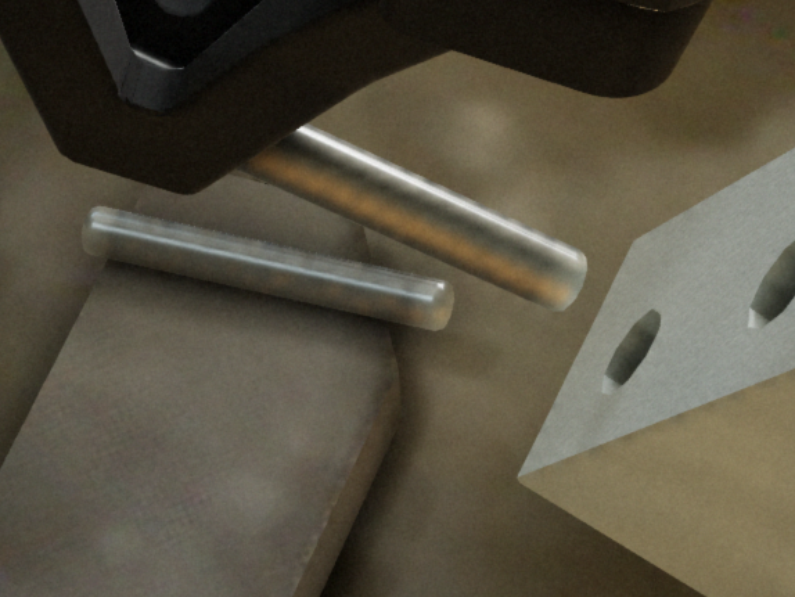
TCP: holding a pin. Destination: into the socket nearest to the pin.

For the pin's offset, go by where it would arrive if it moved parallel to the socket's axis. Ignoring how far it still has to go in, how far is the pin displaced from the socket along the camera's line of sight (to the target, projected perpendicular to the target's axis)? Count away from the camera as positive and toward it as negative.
+2.1 mm

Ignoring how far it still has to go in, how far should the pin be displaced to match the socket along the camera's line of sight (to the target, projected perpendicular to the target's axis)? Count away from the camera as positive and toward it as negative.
-2.1 mm

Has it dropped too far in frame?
No

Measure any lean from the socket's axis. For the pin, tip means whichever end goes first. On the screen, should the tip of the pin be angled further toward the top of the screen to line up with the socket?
No

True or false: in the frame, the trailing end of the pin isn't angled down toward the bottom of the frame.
False

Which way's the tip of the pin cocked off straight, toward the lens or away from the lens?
Away

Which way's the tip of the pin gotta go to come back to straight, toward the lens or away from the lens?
Toward

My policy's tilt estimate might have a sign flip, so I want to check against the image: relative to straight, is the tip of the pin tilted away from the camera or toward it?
The tip is tilted away from the camera.
